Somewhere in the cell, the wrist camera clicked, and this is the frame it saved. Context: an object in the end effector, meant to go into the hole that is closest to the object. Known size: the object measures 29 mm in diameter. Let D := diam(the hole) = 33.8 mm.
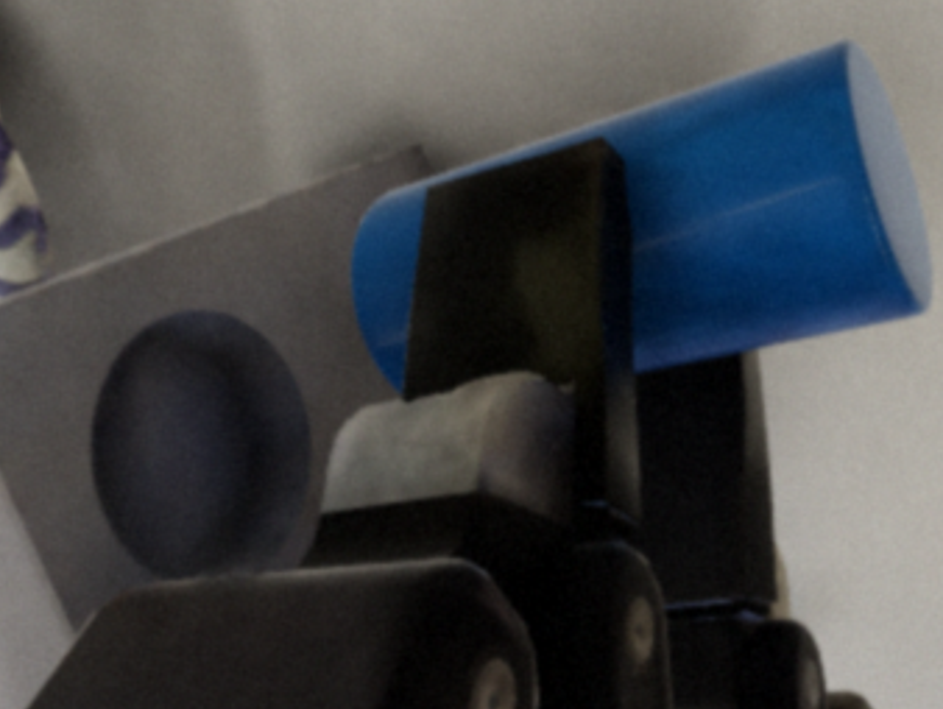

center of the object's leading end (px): x=426, y=299
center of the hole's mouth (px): x=214, y=443
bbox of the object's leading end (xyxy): [348, 190, 492, 413]
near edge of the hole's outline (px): x=93, y=479
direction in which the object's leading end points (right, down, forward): [-0.86, 0.25, 0.44]
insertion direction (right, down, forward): [-0.88, 0.24, 0.42]
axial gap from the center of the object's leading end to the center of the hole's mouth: 24.7 mm
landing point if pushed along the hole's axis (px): x=282, y=336
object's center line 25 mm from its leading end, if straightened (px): x=597, y=254
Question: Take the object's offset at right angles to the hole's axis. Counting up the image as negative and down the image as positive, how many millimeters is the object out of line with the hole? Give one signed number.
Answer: -11.5 mm
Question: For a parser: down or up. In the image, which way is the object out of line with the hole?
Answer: up
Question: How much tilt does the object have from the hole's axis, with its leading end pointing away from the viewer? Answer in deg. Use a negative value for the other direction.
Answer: +1
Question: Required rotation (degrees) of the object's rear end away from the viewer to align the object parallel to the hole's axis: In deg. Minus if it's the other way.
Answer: +1
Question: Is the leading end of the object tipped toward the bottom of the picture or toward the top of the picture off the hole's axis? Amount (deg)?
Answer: 0 deg
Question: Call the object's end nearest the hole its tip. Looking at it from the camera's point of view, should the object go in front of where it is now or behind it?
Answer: front
